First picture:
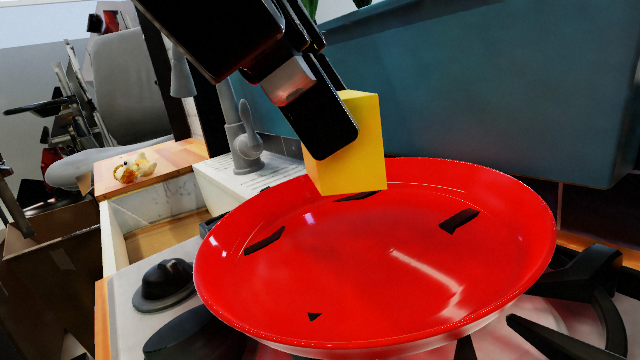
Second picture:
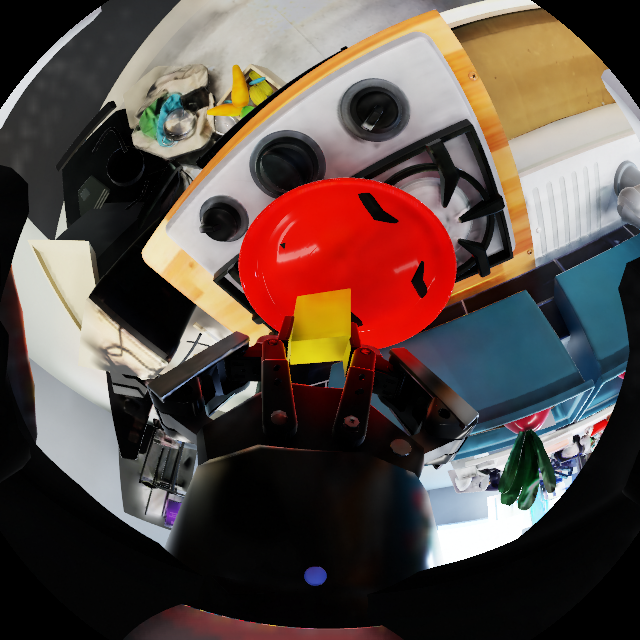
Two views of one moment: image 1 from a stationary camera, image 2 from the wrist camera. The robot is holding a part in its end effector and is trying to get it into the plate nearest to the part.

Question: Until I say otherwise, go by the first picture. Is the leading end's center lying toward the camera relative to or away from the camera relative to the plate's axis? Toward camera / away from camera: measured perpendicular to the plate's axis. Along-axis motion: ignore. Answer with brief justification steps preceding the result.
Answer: The first picture: leading end at [341, 179], plate at [358, 212]
The second picture: leading end at [321, 305], plate at [347, 287]
Let g be the gap along the axis, d the offset away from the first picture's camera, and s the offset to the right in the first picture
s ≈ -5.3 mm
In the first picture it looks 16.6 mm out along the axis: 0.89 g + 0.45 d + 0.01 s = 16.6
In the second picture it looks -18.4 mm across the axis (right is positive): 1.0 d - 0.02 s = -18.4
Solving: g = 28.1 mm, d = -18.5 mm
Answer: Toward
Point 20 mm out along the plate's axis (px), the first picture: [352, 179]
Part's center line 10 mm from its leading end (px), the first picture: [339, 160]
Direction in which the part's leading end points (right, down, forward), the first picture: [0.16, 0.93, 0.33]
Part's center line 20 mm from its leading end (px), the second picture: [319, 327]
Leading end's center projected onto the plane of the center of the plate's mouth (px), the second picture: [324, 281]
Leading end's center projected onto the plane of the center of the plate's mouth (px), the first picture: [351, 229]

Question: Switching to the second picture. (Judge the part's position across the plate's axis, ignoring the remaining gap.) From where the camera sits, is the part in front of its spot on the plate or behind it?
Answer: in front

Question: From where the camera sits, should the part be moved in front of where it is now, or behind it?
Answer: behind
